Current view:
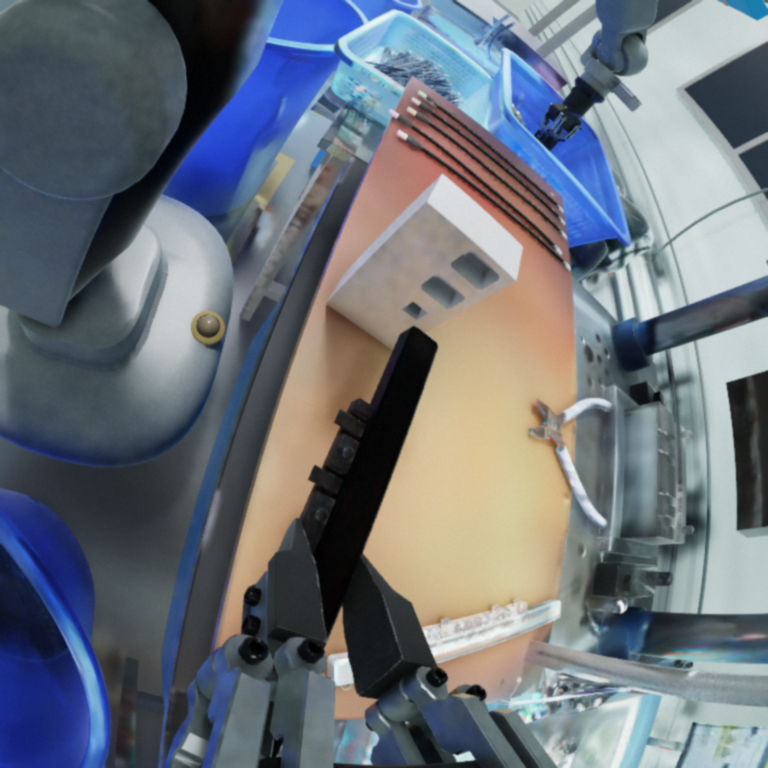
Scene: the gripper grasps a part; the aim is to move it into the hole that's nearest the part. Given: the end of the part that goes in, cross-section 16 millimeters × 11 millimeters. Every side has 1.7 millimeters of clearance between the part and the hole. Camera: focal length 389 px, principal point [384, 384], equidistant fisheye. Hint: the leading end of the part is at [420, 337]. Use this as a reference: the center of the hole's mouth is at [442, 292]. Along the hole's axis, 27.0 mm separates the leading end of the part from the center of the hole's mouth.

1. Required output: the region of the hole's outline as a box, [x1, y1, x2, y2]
[418, 273, 466, 310]

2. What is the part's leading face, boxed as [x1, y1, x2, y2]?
[400, 322, 440, 350]

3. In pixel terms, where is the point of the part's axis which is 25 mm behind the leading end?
[402, 382]

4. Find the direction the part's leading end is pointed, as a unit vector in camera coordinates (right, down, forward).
[0.34, -0.81, 0.48]

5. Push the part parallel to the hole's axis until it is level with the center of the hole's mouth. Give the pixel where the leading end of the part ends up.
[436, 295]

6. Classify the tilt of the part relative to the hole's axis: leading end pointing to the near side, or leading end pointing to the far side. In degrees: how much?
1° to the far side

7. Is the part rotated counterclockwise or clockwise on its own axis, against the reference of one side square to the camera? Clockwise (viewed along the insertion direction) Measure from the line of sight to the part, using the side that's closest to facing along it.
Clockwise

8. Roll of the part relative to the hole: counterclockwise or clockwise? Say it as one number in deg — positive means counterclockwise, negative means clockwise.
-1

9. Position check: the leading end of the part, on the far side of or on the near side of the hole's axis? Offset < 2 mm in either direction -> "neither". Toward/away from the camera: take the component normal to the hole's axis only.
Far side

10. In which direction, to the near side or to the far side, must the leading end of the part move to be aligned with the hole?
Near side
